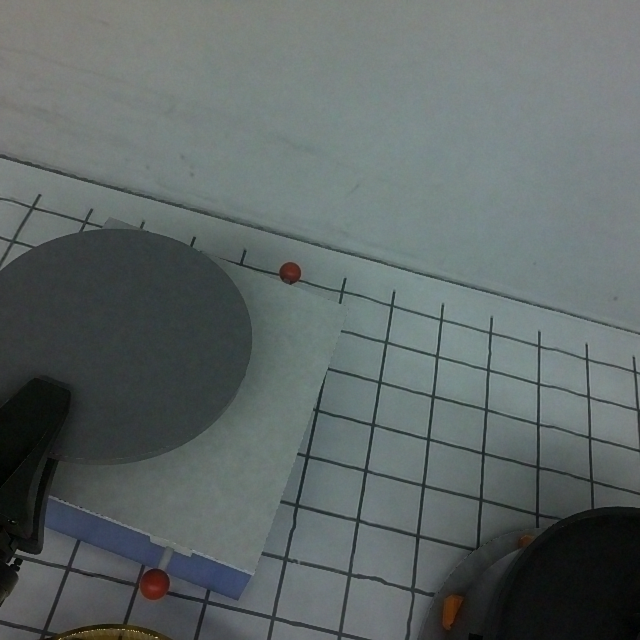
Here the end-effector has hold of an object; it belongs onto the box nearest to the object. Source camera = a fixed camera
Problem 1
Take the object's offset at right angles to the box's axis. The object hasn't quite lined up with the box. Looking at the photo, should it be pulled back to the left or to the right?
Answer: It should be pulled back to the right.
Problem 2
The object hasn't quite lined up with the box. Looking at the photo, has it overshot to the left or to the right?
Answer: It has overshot to the left.
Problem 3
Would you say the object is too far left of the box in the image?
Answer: Yes
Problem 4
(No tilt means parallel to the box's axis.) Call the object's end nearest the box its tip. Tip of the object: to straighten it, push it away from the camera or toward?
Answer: Away
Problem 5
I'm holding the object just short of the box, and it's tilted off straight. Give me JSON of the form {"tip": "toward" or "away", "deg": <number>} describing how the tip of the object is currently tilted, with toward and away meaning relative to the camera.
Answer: {"tip": "toward", "deg": 4}
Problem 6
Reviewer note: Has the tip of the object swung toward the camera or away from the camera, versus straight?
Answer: The tip has swung 4° toward the camera.
